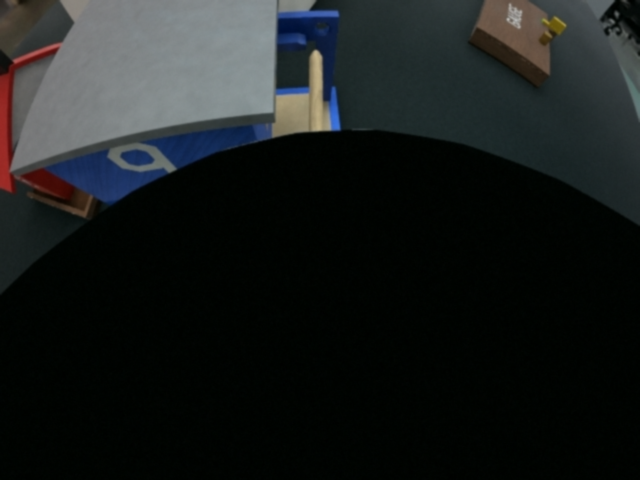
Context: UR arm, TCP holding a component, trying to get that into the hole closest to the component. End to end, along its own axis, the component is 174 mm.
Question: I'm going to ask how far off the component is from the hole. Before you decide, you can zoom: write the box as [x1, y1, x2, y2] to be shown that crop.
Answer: [270, 20, 370, 120]
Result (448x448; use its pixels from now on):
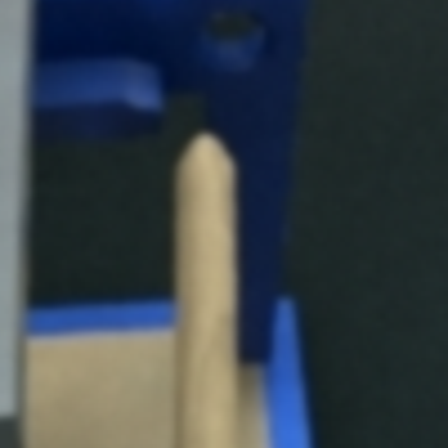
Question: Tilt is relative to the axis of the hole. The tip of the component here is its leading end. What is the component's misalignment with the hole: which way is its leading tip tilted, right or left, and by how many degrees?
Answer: Right, 4 degrees
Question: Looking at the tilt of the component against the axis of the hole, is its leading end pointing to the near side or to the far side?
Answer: near side
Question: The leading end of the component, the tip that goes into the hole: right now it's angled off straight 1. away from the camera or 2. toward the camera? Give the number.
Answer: 2
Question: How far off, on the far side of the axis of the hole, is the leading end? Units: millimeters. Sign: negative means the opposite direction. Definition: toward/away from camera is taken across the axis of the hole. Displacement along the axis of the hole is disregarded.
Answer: 1.5
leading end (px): [205, 141]
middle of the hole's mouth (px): [233, 41]
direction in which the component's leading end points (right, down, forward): [0.00, -1.00, 0.00]
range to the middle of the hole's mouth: 21.6 cm
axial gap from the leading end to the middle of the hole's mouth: 21.9 mm
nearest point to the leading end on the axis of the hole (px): [244, 130]
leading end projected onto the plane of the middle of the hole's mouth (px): [197, 51]
